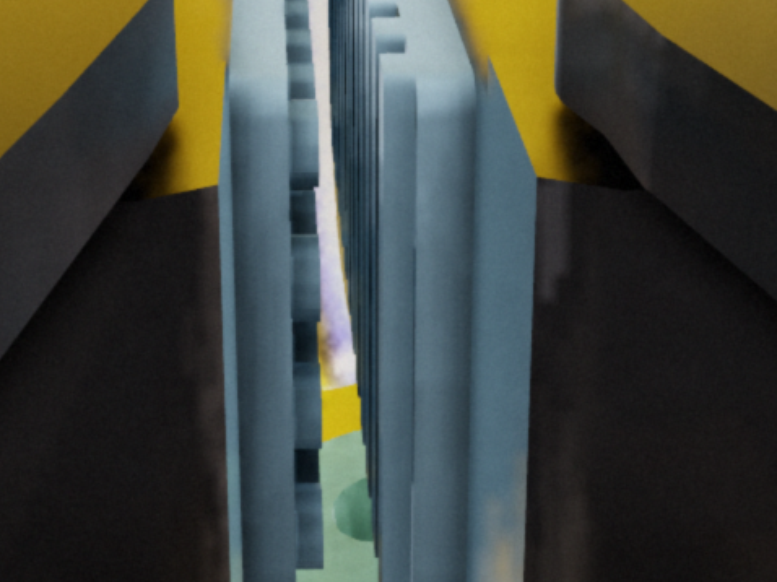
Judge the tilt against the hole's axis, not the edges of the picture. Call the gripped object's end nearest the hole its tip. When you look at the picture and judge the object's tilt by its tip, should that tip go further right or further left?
The tip should go further right.
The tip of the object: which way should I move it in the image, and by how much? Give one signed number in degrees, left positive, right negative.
-5°
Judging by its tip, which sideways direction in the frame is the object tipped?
Left
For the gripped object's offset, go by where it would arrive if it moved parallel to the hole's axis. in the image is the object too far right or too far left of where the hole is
too far left
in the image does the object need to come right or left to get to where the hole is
right
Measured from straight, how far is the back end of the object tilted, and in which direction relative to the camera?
26°, away from the camera
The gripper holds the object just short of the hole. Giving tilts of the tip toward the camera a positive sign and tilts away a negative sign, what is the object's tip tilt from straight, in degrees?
+26°
